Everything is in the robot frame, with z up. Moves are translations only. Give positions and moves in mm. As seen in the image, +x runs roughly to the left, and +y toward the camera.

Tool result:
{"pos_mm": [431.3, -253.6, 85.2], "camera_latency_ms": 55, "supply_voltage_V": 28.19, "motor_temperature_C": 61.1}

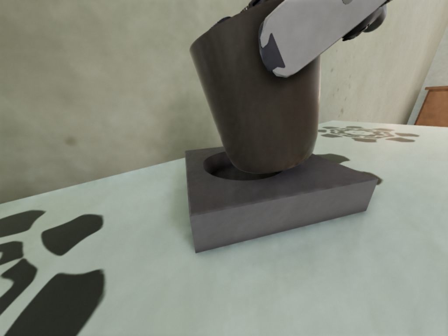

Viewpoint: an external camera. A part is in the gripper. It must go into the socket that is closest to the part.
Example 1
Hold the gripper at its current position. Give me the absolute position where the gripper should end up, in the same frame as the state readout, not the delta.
[431.3, -253.6, 85.2]
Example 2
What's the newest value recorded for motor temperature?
61.1 C
